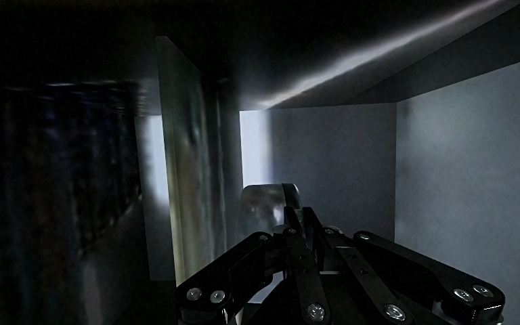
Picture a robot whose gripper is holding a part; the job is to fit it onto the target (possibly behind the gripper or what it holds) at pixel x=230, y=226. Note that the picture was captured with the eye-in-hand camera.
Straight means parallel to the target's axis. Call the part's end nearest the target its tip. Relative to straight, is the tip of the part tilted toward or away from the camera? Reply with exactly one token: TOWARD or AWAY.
TOWARD

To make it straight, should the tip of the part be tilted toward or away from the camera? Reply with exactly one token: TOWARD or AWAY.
AWAY

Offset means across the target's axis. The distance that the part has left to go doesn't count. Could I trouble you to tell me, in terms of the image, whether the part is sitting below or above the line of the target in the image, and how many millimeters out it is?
Below, 12.4 mm

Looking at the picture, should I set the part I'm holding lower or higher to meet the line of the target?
higher
